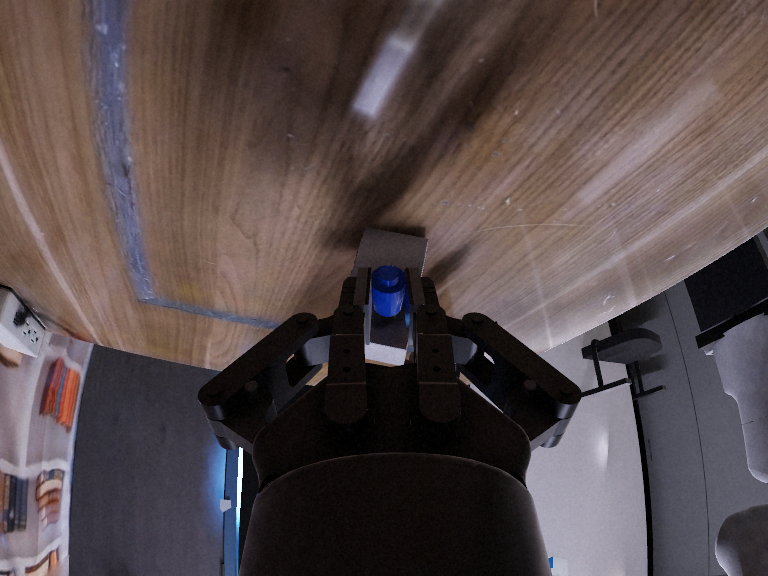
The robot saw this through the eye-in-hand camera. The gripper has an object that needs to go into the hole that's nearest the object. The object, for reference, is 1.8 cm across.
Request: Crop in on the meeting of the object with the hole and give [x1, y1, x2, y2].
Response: [330, 240, 440, 350]
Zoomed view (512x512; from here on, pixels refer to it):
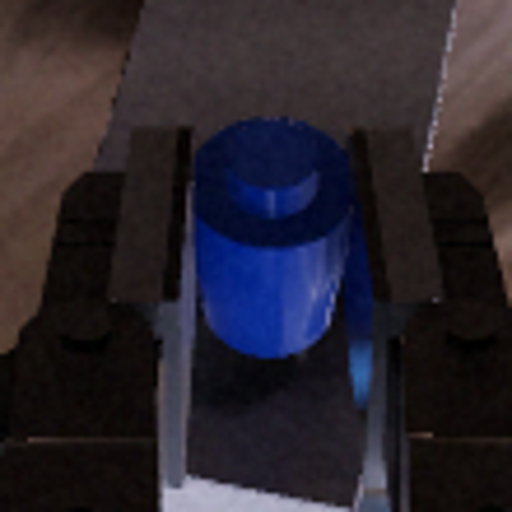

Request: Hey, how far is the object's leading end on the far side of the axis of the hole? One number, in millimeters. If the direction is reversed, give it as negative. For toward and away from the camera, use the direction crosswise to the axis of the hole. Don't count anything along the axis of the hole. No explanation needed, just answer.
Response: 2

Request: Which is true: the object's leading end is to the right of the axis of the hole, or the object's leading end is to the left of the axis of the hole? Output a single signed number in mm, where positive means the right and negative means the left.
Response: 5

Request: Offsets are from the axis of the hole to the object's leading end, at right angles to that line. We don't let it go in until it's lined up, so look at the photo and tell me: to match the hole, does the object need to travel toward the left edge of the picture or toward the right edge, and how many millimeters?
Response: Toward the left edge, 5 mm

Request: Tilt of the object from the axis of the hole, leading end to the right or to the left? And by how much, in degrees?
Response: 0°

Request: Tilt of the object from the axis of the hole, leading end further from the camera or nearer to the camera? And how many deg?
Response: 7° nearer
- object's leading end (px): (268, 303)
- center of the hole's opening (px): (225, 329)
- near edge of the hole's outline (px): (223, 408)
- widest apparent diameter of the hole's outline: 170 px
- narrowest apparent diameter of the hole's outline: 153 px
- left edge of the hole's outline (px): (140, 327)
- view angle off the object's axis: 34°
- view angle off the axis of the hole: 25°
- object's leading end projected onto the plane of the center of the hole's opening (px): (267, 315)
